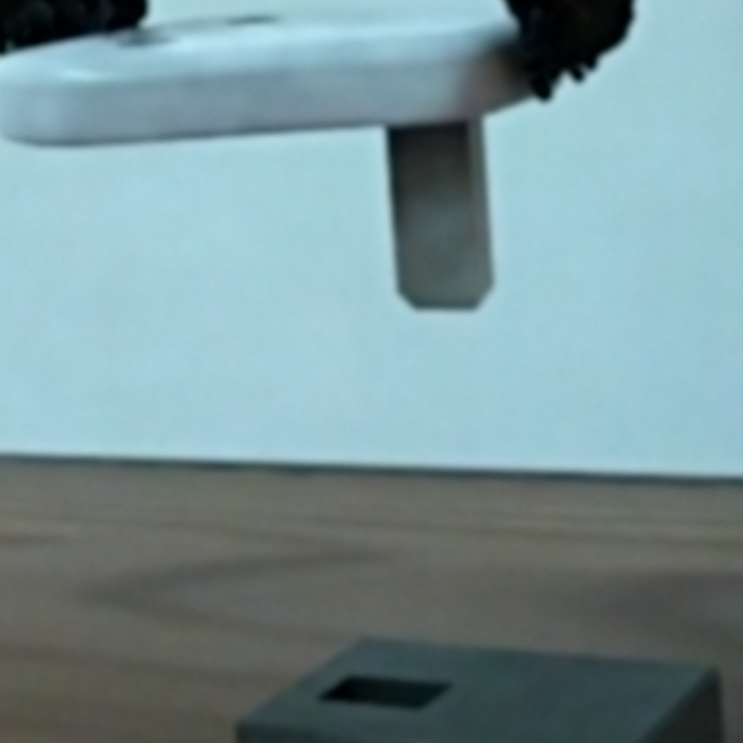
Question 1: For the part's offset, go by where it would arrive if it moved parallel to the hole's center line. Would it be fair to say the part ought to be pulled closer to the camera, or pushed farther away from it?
pulled

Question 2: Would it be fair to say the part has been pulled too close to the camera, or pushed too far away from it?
pushed

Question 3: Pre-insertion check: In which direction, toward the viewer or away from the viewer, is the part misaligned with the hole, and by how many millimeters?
Away from the viewer, 3 mm

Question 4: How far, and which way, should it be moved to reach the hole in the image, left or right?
8 mm left

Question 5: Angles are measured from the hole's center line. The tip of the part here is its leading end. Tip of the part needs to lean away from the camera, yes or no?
No
